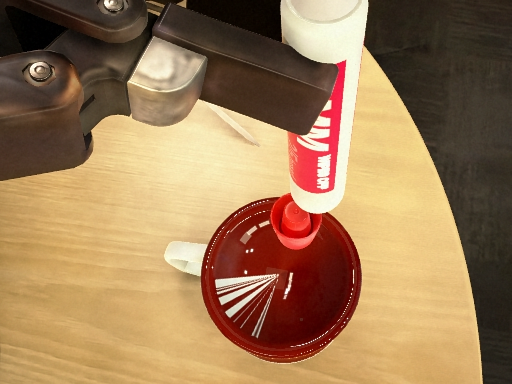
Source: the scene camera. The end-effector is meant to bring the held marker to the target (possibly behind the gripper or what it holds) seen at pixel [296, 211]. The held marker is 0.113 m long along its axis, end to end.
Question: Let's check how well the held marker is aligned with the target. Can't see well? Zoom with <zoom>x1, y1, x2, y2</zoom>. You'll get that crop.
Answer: <zoom>250, 150, 370, 270</zoom>
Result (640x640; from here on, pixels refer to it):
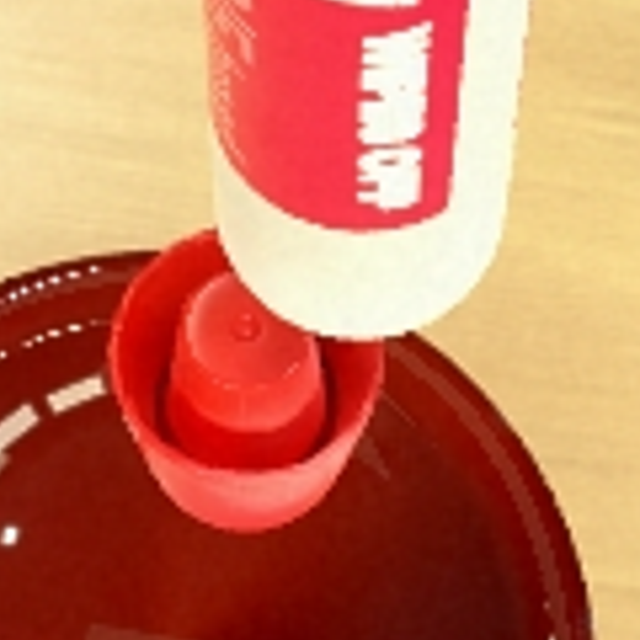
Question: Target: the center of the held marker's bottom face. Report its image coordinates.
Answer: [358, 210]
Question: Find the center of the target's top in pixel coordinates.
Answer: [246, 327]
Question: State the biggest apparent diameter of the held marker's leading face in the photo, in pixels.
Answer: 286 px
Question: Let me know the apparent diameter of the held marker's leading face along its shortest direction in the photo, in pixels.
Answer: 259 px
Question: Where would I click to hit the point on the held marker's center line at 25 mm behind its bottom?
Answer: [365, 32]
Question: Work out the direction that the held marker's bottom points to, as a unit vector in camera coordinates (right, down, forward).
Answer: [0.09, 0.39, 0.92]
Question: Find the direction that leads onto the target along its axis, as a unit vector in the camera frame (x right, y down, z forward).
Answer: [0.06, 0.33, 0.94]
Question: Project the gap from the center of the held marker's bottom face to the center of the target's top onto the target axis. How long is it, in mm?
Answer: 12.1 mm
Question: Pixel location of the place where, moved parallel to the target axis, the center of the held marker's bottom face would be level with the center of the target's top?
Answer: [350, 270]
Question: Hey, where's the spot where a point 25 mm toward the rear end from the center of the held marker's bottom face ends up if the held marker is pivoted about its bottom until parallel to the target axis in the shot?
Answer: [380, 60]
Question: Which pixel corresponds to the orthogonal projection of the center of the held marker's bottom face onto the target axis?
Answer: [248, 270]
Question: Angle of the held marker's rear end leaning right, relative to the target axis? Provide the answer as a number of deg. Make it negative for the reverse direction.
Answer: -2.2
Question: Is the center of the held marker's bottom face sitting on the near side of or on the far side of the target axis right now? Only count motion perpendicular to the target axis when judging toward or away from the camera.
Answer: far side
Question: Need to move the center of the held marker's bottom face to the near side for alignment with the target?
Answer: yes
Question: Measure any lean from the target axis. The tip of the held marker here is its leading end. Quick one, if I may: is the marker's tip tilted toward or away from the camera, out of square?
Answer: Toward
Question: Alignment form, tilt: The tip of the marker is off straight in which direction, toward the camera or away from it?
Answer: The tip is off straight by 3.7° toward the camera.
